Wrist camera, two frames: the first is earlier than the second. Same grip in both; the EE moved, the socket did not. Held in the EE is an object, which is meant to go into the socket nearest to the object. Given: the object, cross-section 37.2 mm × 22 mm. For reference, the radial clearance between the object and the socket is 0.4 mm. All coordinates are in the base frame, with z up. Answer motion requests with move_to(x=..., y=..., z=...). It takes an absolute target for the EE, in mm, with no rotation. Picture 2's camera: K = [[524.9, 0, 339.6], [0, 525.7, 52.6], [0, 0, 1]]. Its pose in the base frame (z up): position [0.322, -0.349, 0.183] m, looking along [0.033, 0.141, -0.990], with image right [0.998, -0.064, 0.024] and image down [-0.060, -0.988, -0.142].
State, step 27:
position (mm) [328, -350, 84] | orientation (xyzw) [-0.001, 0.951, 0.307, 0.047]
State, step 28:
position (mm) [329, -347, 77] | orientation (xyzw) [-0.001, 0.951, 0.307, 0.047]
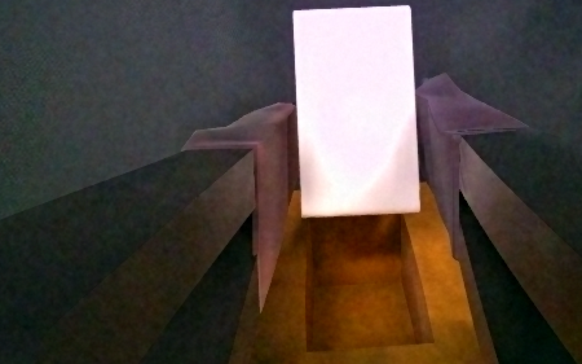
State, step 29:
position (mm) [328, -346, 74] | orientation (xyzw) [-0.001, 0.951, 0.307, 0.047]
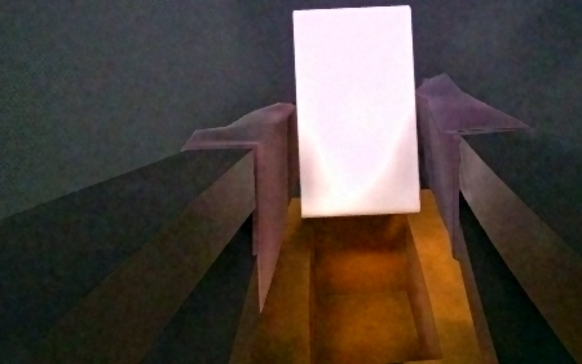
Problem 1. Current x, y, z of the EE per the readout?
[328, -346, 74]
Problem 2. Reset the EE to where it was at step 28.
move_to(x=329, y=-347, z=77)
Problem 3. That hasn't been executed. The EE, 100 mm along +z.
move_to(x=328, y=-346, z=174)
